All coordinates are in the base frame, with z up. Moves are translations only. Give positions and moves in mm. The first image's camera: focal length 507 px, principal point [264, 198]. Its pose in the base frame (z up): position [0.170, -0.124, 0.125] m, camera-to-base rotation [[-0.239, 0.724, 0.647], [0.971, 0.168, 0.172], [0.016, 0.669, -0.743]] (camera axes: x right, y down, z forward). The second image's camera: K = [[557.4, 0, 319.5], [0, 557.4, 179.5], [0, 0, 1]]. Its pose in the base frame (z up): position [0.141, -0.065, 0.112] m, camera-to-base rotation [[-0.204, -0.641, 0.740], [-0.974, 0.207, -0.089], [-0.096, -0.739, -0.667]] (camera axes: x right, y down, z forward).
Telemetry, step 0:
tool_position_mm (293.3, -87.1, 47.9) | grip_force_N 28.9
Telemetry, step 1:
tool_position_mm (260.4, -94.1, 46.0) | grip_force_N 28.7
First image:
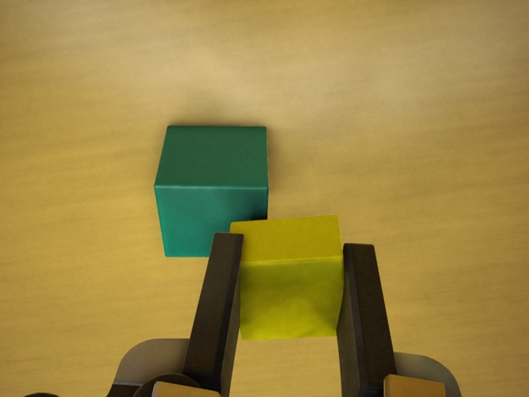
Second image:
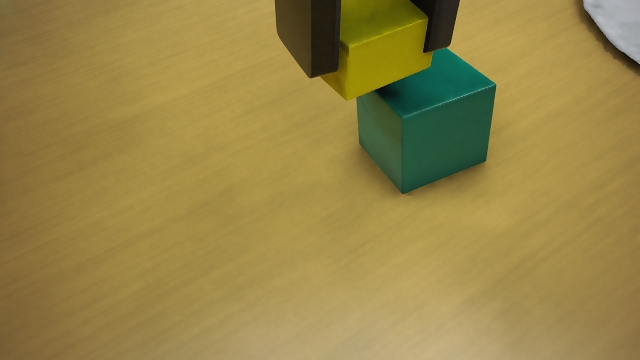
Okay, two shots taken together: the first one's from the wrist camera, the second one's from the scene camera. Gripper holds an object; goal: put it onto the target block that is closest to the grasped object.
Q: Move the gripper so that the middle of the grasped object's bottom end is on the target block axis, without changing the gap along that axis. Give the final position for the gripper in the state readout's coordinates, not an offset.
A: (265.3, -113.2, 46.0)
